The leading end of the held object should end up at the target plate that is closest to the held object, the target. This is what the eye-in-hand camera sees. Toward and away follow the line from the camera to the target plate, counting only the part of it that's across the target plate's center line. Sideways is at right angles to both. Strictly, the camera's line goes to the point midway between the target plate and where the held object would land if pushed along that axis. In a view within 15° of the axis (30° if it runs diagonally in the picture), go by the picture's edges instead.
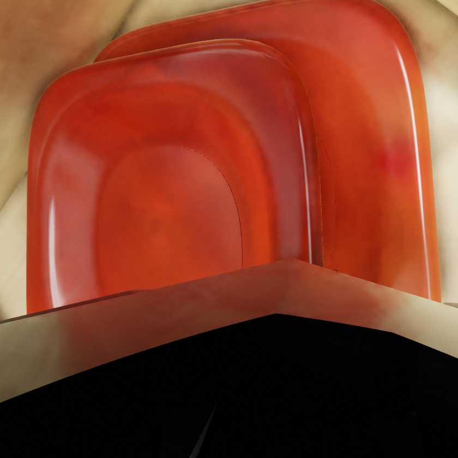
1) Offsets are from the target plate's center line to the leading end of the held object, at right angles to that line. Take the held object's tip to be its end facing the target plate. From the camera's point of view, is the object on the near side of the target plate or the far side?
The far side.

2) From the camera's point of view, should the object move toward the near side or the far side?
Toward the near side.

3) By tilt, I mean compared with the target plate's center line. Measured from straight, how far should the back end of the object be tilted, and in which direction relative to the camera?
5.4°, toward the camera

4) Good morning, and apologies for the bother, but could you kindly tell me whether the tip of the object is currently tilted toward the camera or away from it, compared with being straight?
Toward

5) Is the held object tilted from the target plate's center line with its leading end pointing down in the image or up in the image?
down
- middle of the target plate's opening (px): (223, 202)
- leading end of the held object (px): (163, 242)
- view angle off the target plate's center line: 31.3 degrees
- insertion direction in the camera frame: [0.47, -0.01, 0.88]
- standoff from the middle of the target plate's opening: 12 mm
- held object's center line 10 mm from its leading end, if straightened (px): (148, 248)
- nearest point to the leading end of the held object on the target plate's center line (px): (208, 207)
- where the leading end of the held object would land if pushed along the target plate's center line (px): (180, 236)
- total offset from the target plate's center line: 26 mm
